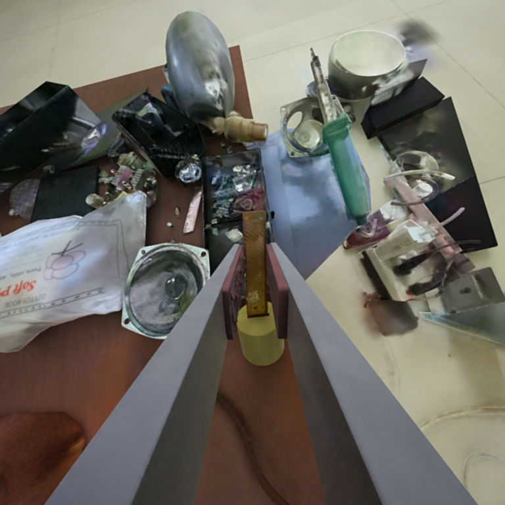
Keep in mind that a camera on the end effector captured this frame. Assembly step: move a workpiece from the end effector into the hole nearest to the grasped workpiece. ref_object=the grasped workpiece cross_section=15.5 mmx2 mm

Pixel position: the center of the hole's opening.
(258, 315)
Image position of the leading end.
(257, 314)
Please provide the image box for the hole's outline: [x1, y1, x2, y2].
[247, 312, 269, 318]
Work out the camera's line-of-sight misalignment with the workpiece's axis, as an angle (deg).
50
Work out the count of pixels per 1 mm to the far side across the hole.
1.0
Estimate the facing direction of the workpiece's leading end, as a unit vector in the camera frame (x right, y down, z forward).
[0.04, 0.96, 0.29]
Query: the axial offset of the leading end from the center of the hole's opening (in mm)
1
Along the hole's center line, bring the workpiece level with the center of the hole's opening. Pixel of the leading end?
(257, 315)
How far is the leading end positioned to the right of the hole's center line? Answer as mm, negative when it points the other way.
-1
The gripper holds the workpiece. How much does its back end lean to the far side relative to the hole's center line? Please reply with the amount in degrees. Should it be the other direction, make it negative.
3
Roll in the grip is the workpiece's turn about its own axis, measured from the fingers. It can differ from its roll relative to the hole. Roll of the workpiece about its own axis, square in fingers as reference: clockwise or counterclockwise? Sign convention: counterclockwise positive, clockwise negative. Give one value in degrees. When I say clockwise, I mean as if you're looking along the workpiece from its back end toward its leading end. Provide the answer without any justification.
0
